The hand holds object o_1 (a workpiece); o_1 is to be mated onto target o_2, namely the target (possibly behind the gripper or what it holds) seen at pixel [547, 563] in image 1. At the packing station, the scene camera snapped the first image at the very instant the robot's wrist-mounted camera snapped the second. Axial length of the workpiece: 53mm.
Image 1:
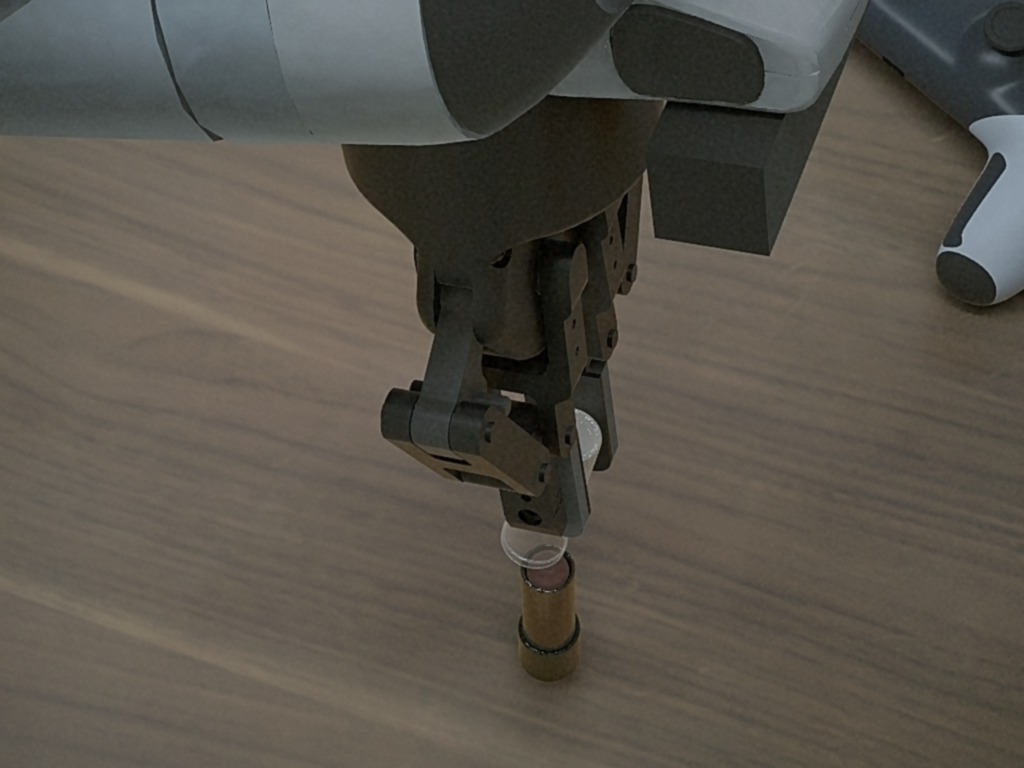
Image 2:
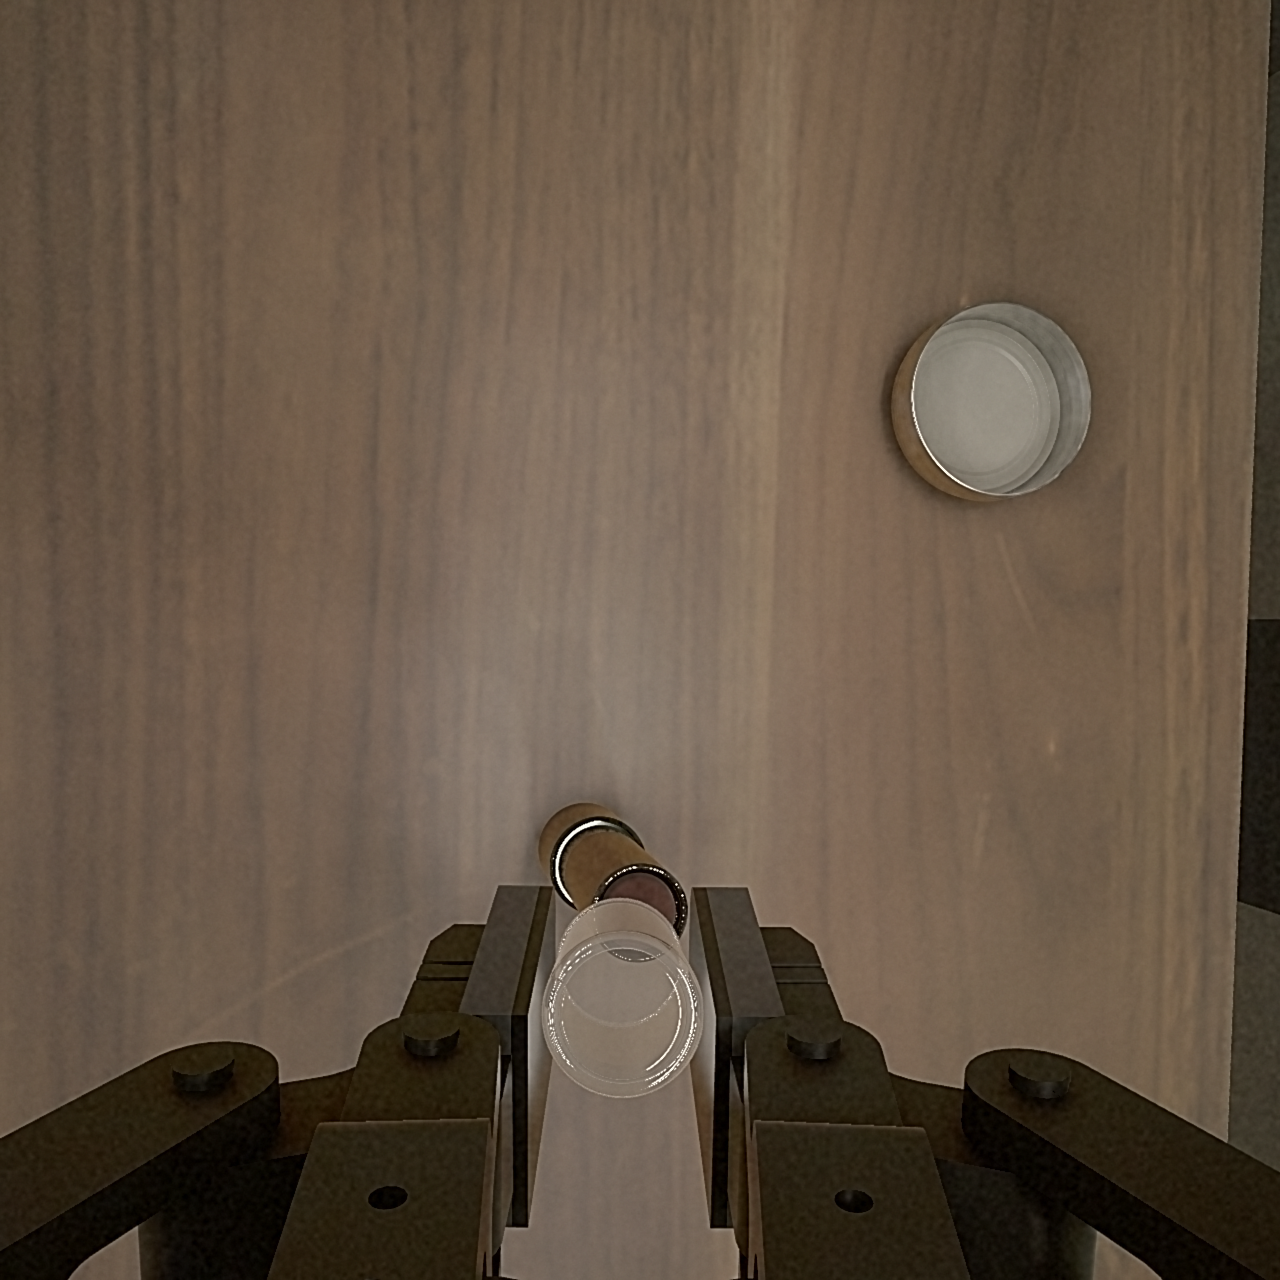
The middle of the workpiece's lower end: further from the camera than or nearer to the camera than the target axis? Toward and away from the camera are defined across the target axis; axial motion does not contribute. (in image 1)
further

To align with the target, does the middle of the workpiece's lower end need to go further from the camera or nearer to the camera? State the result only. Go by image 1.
nearer

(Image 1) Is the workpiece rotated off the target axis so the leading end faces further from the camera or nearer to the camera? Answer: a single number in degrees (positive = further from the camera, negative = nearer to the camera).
-6

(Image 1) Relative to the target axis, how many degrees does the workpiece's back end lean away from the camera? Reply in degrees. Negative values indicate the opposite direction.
6

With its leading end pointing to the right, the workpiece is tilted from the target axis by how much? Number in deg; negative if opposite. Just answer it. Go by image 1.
-11

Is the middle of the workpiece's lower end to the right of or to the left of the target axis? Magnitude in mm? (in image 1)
3.9 mm left

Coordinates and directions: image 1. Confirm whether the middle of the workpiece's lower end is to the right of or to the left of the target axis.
left
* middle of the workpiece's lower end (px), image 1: (533, 541)
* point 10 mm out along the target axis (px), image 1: (547, 547)
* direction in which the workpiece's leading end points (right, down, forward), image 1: [-0.18, 0.58, 0.80]
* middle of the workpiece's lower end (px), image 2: (619, 960)
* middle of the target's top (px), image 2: (644, 917)
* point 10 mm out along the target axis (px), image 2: (657, 933)
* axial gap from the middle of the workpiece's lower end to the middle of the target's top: 2.4 mm
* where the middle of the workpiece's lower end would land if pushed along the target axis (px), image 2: (617, 956)
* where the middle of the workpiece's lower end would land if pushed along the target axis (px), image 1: (533, 544)

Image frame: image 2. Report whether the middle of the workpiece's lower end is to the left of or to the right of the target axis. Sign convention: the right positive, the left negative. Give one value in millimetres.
-4.1

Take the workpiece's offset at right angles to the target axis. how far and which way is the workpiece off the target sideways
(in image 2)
4.1 mm left
